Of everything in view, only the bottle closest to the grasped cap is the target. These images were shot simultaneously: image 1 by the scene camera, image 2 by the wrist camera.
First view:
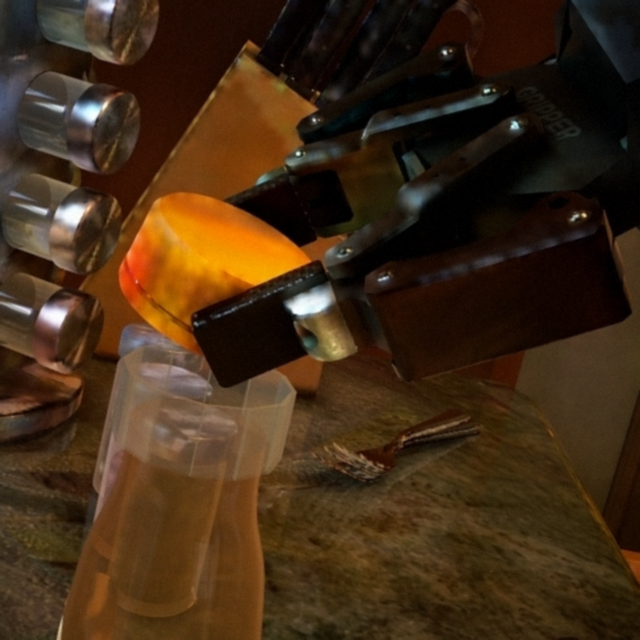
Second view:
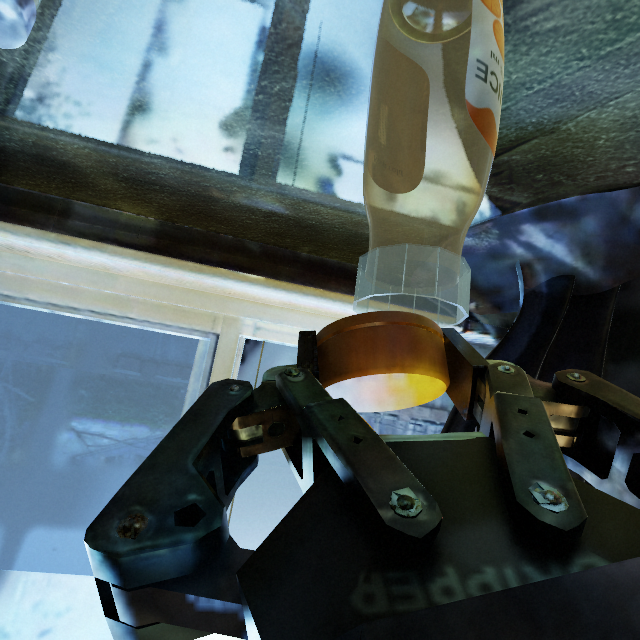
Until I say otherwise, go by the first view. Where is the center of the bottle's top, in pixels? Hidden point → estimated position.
(210, 374)
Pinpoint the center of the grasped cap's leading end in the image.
(203, 313)
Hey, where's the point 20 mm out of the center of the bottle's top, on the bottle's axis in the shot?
(224, 306)
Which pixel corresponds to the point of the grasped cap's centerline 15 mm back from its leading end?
(227, 269)
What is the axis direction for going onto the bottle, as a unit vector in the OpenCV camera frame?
[-0.22, 0.94, 0.28]
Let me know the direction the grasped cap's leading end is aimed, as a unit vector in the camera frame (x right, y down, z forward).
[-0.47, 0.81, 0.35]
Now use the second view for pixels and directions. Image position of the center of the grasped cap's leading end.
(376, 341)
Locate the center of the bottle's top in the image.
(407, 313)
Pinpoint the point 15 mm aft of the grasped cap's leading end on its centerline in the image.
(379, 374)
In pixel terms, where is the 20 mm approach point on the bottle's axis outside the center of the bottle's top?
(403, 359)
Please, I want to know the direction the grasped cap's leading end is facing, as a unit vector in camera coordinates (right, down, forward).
[-0.03, -0.87, 0.49]
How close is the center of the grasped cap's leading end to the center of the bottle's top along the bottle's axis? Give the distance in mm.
13.3 mm
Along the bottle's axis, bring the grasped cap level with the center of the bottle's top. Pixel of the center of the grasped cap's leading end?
(379, 311)
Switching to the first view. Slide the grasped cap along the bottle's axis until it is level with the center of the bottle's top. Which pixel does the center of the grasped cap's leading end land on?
(194, 358)
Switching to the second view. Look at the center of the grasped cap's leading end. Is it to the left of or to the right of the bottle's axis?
Left
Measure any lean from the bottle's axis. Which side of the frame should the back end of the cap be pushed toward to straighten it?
Left
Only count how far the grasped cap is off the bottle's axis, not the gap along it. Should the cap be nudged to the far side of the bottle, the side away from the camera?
No
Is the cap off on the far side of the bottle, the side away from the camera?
Yes
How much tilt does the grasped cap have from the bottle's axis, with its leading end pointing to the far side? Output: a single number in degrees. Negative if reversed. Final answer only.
+12.5
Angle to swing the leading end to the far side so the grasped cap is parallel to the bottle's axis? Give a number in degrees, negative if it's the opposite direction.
-12.5
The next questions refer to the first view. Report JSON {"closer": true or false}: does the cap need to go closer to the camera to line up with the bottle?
{"closer": true}
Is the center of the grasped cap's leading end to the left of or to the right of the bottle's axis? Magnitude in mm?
5.3 mm left
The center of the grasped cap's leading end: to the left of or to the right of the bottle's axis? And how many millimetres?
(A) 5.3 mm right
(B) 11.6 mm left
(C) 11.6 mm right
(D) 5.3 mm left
D
